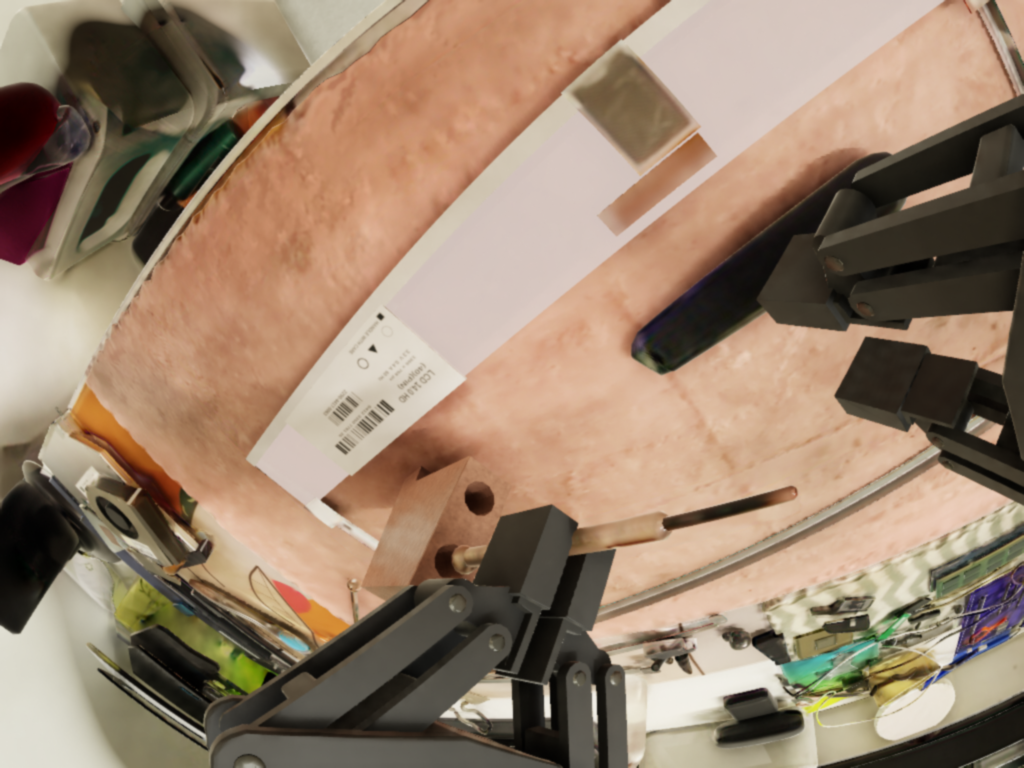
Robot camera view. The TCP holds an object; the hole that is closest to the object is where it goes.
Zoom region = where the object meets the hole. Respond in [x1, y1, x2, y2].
[390, 510, 500, 620]
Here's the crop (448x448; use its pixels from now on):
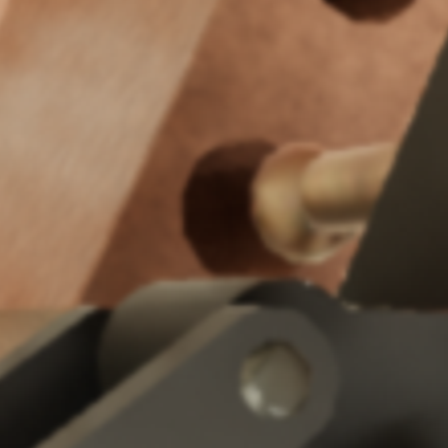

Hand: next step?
Shift the object 3.1 mm away from the viewer. Then push it straight in.

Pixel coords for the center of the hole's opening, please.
(250, 213)

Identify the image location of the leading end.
(296, 203)

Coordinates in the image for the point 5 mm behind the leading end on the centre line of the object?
(335, 199)

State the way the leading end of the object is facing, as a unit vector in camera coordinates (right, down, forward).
[-0.58, 0.35, 0.73]

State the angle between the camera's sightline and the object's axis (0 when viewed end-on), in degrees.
30 degrees

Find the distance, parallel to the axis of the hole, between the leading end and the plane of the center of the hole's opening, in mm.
12.1 mm

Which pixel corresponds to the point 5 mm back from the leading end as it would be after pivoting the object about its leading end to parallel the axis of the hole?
(335, 197)

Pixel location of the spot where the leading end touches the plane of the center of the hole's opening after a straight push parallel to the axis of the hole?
(212, 215)
